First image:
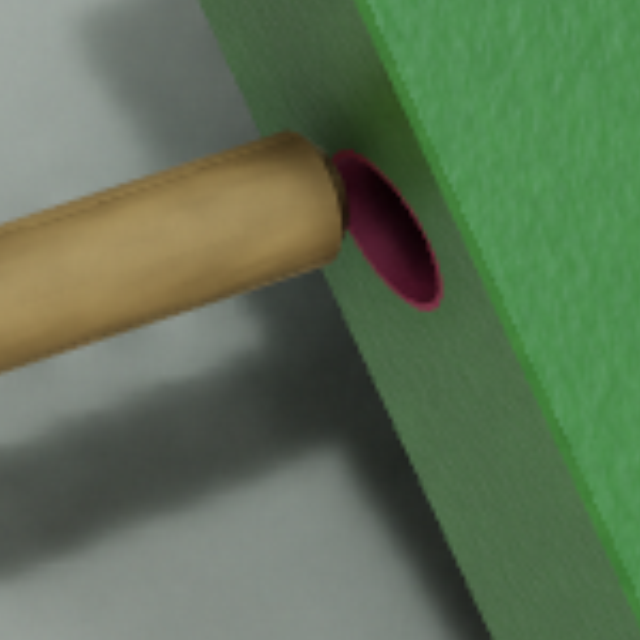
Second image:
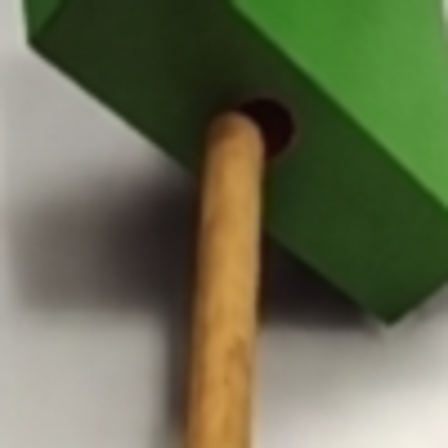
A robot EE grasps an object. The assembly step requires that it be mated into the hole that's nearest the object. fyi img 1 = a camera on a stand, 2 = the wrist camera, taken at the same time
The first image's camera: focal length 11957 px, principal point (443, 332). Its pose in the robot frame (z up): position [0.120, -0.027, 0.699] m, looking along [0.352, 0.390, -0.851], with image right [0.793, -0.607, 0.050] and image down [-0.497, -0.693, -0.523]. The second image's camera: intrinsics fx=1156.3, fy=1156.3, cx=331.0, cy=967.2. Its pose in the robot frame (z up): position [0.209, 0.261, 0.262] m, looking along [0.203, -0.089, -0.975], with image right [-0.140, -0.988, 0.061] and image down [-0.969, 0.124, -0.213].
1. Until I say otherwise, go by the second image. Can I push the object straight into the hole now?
Not yet. Tilt the object's back end 7.4° right and 10.8° away from the camera, pivoting on its leading end. Move the object 0.38 cm right and 0.10 cm away from the camera. Then push it straight in.
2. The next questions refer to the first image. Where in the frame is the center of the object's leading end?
(324, 191)
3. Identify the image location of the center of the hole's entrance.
(386, 230)
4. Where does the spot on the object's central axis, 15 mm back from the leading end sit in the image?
(93, 268)
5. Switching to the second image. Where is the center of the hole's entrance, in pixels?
(260, 130)
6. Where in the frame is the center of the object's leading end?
(234, 137)
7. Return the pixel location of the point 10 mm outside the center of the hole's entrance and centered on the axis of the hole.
(269, 189)
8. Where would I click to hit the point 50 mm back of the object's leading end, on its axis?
(220, 404)
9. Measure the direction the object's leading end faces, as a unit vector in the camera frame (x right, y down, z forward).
[0.00, -0.93, 0.37]
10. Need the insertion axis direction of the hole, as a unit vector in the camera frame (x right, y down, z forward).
[-0.14, -0.97, 0.20]
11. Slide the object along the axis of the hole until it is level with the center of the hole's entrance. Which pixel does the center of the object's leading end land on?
(233, 128)
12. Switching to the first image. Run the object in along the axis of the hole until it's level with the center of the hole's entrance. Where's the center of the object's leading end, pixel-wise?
(345, 178)
